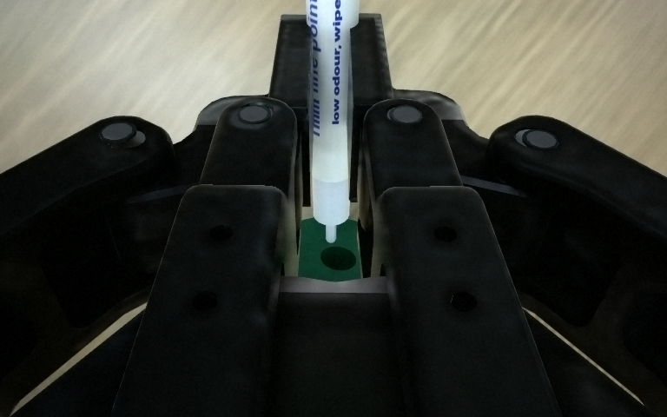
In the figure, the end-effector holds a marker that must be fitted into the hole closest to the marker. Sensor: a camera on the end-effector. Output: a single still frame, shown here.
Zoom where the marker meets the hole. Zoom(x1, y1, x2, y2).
zoom(240, 150, 390, 300)
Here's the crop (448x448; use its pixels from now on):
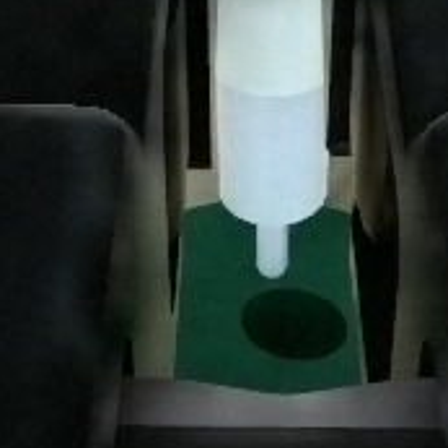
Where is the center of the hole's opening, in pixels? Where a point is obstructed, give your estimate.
(294, 323)
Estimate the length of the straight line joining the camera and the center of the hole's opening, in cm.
15.8 cm
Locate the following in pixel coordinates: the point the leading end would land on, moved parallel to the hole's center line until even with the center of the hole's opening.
(266, 309)
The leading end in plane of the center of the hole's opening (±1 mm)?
no
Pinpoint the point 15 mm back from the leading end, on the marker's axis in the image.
(273, 149)
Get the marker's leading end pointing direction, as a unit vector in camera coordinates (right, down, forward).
[-0.01, 0.76, 0.65]
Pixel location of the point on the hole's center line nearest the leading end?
(300, 288)
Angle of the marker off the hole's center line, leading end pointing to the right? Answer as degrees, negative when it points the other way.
6.6
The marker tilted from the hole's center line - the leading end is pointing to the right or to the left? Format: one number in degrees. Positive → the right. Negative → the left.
6.6
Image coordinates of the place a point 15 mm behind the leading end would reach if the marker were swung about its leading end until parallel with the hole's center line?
(294, 142)
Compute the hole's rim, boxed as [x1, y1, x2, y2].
[240, 287, 347, 360]
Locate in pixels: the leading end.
(272, 274)
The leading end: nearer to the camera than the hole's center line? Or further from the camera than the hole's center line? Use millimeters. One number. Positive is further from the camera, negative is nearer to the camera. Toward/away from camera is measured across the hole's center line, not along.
1.3
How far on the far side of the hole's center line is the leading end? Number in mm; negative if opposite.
1.3
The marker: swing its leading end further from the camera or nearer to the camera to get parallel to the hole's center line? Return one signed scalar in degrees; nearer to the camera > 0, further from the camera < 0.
5.6
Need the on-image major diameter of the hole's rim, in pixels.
108
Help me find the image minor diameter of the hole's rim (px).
70
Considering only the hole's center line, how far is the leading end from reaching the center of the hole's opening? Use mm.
4.3 mm
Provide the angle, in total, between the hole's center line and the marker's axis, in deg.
8.7
